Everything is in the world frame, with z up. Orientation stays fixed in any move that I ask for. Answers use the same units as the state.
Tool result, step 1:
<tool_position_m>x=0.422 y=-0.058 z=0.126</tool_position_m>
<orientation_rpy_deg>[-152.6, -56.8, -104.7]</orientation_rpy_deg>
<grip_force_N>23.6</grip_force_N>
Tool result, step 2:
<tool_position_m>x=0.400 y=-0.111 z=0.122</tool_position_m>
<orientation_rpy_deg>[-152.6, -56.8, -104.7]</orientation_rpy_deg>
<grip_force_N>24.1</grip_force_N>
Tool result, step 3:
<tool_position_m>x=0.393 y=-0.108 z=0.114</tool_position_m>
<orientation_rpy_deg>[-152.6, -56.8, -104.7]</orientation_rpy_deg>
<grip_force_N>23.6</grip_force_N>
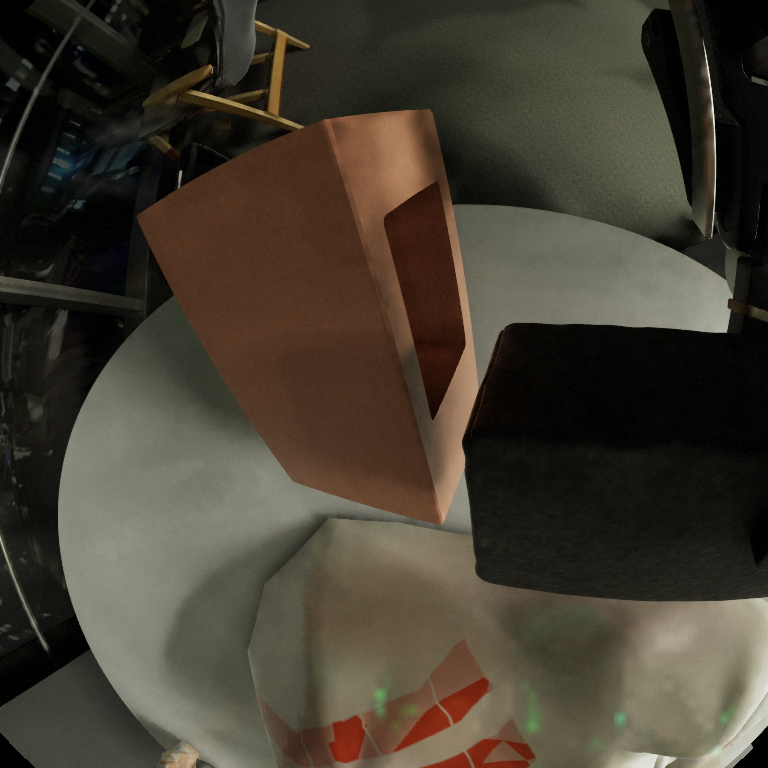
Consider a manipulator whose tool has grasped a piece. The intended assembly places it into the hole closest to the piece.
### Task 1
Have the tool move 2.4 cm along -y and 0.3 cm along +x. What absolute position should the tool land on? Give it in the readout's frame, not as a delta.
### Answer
x=0.396 y=-0.132 z=0.114
